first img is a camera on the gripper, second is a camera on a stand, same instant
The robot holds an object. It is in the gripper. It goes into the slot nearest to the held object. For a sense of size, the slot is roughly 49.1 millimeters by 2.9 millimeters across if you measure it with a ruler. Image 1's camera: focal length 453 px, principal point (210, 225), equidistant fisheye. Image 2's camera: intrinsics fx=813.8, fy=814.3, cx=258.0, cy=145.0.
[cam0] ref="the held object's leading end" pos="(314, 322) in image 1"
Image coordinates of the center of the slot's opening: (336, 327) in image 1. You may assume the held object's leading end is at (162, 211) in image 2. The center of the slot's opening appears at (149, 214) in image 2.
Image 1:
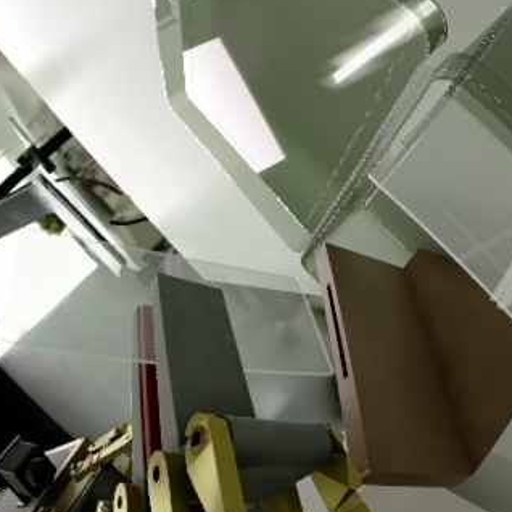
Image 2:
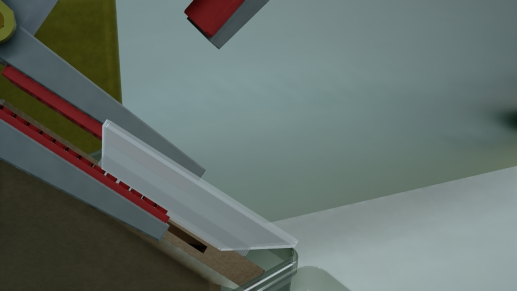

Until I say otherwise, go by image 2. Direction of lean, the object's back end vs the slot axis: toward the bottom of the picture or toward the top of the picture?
Up
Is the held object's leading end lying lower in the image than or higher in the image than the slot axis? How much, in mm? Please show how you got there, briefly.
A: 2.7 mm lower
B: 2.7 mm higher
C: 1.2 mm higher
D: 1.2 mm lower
Leading end at (162, 211), slot at (149, 214)
Gap along the axis ≈ 8.8 mm
Pushed straight in, it lands at (155, 211)
Its miss has a component of 3.4 px toward the top of the picture
Scale that way ≈ 2.87 px/mm
Offset = 3.4 / 2.87 = 1.2 mm
So: C
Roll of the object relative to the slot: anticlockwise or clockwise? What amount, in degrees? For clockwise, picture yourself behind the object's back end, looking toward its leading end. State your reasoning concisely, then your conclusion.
Across its leading end, its midline runs from (102, 174) to (221, 248)
Matched to the slot, that would run from (102, 174) to (222, 248)
So it's rolled about 1° clockwise
So: Clockwise, 1°
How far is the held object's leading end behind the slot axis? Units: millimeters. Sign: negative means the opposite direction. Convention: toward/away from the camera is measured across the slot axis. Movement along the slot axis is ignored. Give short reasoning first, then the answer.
Image 2: leading end at (162, 211), slot at (149, 214)
Image 1: leading end at (314, 322), slot at (336, 327)
Let g be the gap along the axis, d the offset away from image 2's camera, and s the offset downward in image 2
s ≈ -1.2 mm
In image 2 it looks 4.3 mm out along the axis: 0.28 g + 0.96 d + 0.01 s = 4.3
In image 1 it looks 8.8 mm out along the axis: 0.88 g + 0.45 d - 0.13 s = 8.8
Solving: g = 8.8 mm, d = 1.9 mm
So: 1.9
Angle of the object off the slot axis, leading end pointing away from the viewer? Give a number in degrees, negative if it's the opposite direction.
13
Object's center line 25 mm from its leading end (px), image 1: (258, 316)
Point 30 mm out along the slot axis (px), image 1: (267, 308)
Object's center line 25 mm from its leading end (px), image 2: (168, 207)
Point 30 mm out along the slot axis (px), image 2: (175, 216)
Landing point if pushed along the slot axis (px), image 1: (333, 327)
